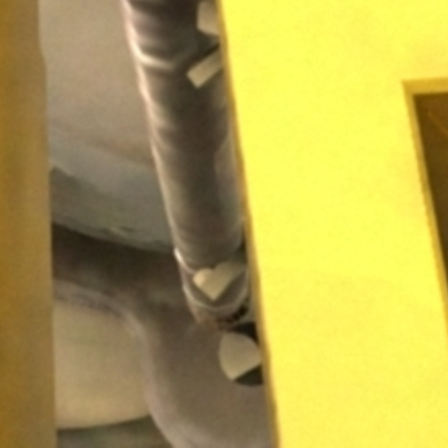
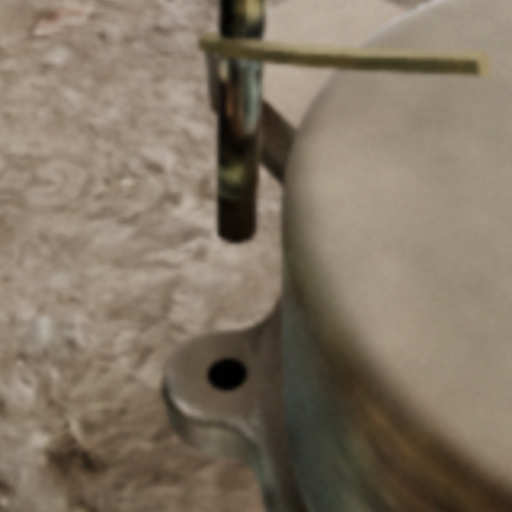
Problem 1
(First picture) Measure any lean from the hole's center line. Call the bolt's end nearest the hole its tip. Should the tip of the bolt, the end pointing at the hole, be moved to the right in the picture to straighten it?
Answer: No

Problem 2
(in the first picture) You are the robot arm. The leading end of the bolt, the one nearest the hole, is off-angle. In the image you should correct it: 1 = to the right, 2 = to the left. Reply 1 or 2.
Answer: 2

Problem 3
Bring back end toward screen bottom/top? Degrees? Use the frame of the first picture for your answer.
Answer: Toward screen bottom, 3.3°

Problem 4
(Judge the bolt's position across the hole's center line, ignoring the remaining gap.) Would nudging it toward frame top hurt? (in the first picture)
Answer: Yes

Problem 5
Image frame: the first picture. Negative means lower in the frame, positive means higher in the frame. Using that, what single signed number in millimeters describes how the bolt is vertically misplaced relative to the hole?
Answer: +2.1 mm

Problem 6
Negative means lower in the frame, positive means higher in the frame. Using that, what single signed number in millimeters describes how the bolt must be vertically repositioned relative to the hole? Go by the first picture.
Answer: -2.1 mm

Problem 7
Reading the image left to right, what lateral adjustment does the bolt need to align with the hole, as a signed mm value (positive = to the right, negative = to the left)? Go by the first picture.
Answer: +6.7 mm

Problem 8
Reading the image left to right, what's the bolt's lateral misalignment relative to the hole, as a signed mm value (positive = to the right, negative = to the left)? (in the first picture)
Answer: -6.7 mm
